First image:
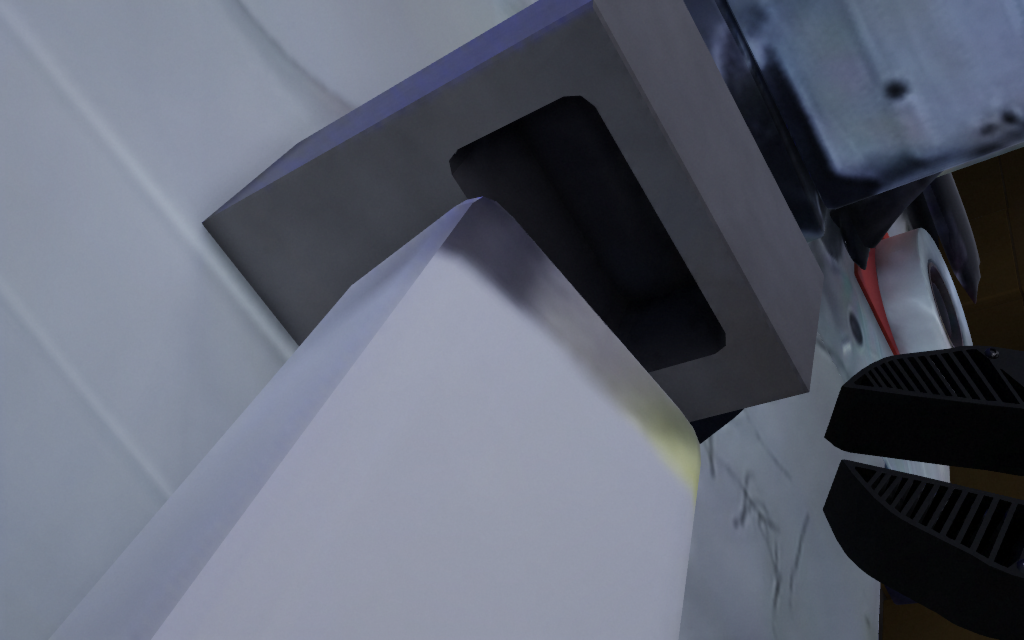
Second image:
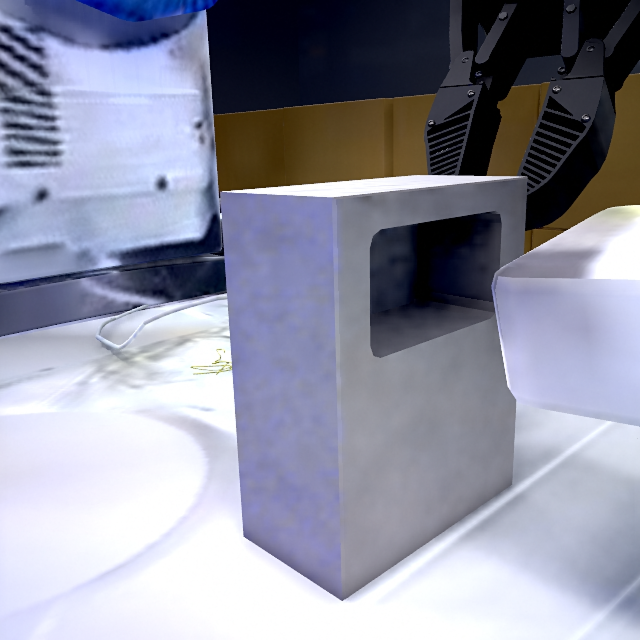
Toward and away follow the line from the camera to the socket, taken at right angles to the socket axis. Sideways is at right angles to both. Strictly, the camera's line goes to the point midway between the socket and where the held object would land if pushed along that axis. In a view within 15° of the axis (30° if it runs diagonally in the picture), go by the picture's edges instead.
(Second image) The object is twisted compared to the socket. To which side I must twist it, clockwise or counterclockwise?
Clockwise
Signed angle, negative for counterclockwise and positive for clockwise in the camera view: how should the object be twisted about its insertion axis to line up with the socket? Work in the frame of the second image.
9.7°
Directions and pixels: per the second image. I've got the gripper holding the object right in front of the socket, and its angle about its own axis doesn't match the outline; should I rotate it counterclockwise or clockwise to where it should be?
Rotate it 9.7° clockwise.
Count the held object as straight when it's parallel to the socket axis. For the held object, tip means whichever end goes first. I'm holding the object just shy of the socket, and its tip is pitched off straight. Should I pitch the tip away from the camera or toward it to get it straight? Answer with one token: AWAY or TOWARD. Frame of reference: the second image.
TOWARD
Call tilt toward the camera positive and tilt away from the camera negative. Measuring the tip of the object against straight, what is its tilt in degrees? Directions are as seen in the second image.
-3.5°
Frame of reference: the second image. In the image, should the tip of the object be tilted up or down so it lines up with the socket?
up
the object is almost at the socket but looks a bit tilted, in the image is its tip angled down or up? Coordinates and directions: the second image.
its tip is angled down.
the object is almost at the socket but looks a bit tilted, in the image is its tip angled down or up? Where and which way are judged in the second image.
its tip is angled down.
